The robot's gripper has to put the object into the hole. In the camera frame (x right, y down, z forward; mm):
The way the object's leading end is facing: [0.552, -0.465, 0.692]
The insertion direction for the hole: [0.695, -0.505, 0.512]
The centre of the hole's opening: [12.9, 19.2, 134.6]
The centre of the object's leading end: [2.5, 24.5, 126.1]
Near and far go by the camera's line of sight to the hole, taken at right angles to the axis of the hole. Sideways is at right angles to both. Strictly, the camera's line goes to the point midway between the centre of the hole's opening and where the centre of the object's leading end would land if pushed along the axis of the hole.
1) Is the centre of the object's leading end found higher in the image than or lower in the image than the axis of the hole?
higher

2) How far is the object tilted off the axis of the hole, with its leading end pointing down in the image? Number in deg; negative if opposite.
-5.4

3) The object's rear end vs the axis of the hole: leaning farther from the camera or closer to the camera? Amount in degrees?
closer, 12.3 degrees

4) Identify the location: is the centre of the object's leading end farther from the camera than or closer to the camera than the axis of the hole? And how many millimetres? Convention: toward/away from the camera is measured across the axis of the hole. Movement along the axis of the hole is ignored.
closer, 1.7 mm
